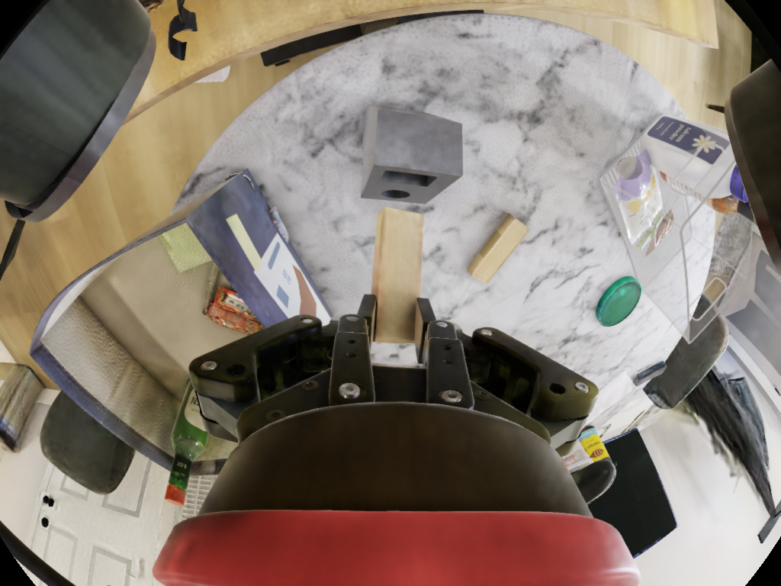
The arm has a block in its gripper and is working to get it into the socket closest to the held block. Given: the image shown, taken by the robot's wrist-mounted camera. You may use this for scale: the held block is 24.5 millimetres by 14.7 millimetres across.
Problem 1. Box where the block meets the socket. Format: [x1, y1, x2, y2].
[240, 50, 520, 330]
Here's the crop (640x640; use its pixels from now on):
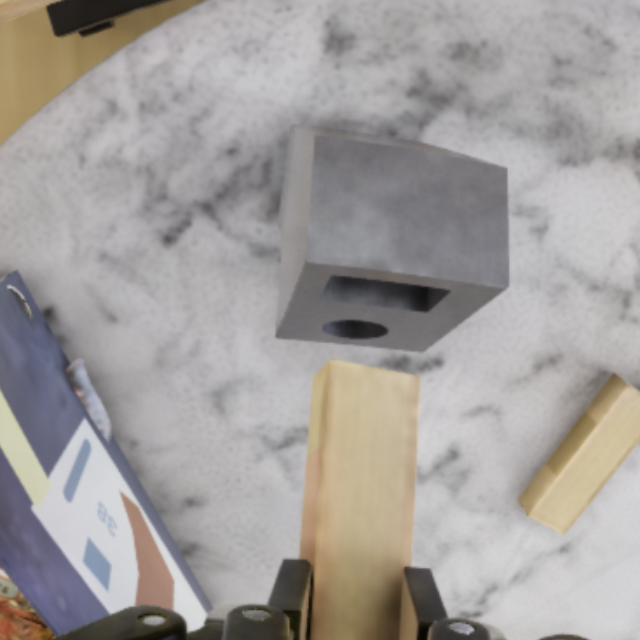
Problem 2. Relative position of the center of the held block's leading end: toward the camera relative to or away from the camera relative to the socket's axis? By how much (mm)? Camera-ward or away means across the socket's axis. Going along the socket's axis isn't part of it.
Away, 8 mm
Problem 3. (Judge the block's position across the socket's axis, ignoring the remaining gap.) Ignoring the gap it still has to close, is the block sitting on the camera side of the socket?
No
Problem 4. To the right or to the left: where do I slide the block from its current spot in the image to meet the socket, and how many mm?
To the right, 3 mm
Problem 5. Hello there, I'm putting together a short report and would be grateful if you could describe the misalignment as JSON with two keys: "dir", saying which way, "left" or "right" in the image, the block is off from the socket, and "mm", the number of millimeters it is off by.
{"dir": "left", "mm": 3}
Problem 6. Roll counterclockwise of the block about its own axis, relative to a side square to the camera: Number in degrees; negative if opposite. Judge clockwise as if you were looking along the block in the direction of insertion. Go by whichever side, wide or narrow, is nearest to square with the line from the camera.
-20
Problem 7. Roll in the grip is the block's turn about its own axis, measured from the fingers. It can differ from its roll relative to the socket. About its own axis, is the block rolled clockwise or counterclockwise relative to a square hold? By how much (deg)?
Clockwise, 18 degrees
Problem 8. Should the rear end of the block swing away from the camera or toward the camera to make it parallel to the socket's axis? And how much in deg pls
Away, 7 degrees
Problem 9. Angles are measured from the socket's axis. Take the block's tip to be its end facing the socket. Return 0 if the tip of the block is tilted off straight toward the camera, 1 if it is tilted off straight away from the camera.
1
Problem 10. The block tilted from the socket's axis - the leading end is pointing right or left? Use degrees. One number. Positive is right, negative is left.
1
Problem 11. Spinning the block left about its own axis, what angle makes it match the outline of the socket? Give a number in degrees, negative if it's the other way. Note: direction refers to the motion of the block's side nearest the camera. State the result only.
8
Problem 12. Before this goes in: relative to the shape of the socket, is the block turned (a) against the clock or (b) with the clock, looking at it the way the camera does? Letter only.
b
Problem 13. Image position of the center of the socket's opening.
[383, 294]
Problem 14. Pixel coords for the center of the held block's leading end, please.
[366, 375]
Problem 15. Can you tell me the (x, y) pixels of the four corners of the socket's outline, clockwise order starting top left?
[331, 274], [452, 290], [427, 312], [318, 300]
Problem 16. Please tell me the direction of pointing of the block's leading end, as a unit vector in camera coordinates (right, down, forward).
[0.07, -0.99, 0.10]
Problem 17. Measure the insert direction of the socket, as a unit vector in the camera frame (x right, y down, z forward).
[0.05, -1.00, -0.03]
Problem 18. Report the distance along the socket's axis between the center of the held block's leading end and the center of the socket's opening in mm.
20 mm
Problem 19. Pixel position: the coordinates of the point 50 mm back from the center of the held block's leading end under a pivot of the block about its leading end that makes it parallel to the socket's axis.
[357, 571]
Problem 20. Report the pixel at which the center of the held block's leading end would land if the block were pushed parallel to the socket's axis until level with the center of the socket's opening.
[369, 303]
